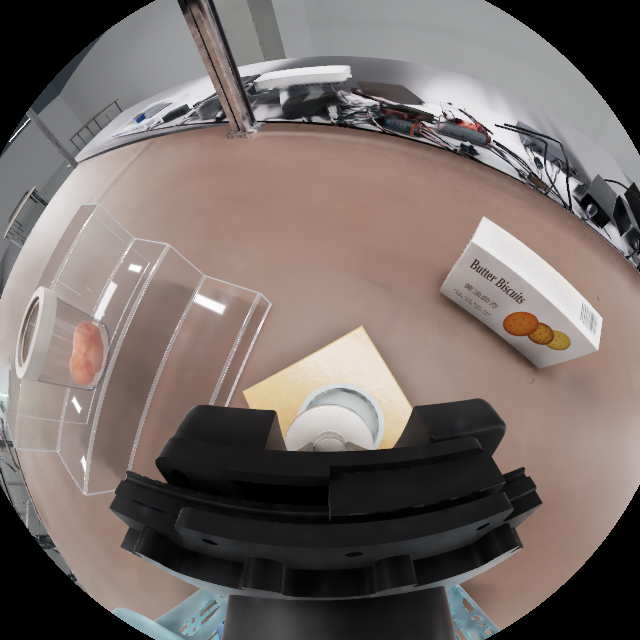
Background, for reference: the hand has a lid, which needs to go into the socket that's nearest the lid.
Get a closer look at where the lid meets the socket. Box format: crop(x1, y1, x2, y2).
crop(230, 360, 390, 520)
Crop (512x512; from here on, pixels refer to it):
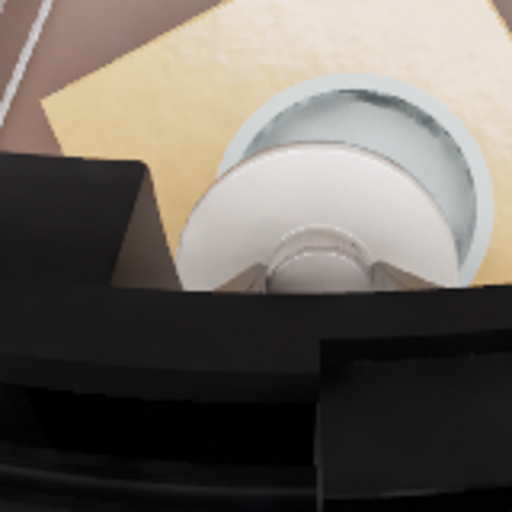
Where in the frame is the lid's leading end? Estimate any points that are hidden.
[316, 277]
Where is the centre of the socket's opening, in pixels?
[351, 211]
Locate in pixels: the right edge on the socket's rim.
[477, 207]
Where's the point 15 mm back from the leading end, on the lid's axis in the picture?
[318, 289]
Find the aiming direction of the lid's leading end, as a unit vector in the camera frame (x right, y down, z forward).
[0.01, 0.34, 0.94]
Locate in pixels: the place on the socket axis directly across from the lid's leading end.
[343, 226]
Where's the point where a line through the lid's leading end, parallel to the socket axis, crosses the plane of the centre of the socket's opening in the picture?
[329, 254]
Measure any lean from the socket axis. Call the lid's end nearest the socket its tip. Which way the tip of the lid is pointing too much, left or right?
It points too much to the left.
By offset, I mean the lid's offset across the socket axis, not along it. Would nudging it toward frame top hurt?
No
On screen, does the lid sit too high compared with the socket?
No
